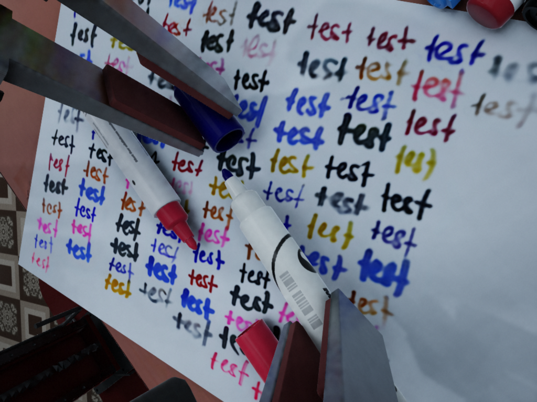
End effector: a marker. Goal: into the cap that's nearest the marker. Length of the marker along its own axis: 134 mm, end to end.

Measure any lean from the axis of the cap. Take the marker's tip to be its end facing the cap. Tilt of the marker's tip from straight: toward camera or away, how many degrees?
Away, 5.9°
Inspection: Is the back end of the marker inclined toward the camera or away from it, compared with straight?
The back end is inclined 5.9° toward the camera.
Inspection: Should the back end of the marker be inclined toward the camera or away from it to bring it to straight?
The back end should be inclined 5.9° away from the camera.
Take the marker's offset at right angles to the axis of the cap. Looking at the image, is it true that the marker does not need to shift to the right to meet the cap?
No
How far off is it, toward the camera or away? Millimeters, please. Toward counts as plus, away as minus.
-6 mm
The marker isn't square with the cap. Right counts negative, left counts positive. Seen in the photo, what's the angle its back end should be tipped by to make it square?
-2.2°
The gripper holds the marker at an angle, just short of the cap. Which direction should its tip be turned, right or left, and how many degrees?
Left, 2.2 degrees
